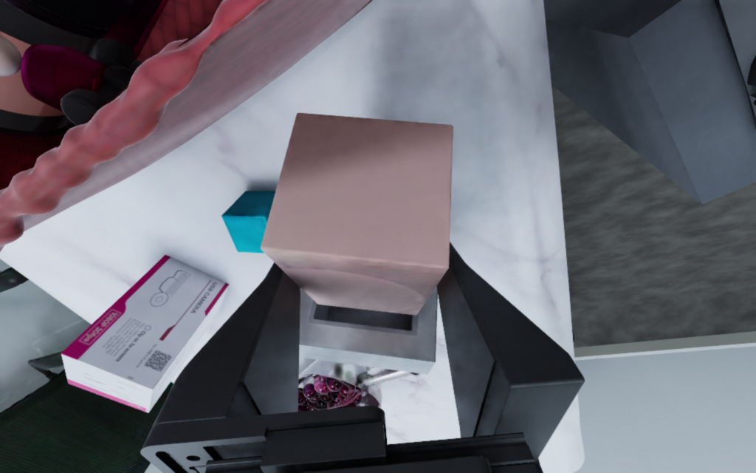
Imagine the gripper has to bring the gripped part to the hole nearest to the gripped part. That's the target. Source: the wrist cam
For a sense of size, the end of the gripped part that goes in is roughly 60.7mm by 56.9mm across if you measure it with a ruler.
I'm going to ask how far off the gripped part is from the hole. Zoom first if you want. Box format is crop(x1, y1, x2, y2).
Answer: crop(190, 50, 520, 380)
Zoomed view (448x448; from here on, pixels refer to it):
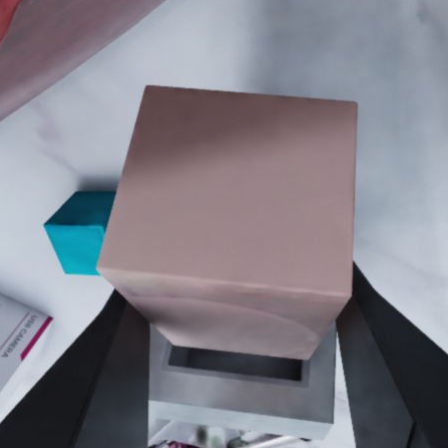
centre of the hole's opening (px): x=243, y=313
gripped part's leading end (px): x=247, y=291
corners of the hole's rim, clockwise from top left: x=193, y=257, x=310, y=267, x=302, y=381, x=167, y=365
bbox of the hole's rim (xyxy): [167, 257, 310, 381]
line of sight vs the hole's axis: 24 degrees
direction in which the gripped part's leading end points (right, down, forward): [0.01, 0.38, 0.93]
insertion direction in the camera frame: [0.04, 0.52, 0.85]
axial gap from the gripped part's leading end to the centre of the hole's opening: 13 mm
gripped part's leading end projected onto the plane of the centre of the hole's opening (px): x=249, y=303
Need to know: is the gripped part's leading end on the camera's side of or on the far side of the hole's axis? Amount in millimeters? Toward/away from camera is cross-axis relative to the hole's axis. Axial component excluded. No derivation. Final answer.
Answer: 5 mm to the far side
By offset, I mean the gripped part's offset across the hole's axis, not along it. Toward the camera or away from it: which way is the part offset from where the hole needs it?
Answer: Away
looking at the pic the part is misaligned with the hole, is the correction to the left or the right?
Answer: to the left
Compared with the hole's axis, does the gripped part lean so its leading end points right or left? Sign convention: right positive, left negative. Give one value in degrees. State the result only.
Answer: -1
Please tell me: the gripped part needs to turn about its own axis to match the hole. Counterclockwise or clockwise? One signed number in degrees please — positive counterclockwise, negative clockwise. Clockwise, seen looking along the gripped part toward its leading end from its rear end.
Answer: -1
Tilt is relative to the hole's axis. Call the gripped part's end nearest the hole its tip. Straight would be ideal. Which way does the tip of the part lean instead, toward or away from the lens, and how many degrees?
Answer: Away from the lens, 9°
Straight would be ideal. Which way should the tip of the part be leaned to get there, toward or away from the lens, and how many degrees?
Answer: Toward the lens, 9°
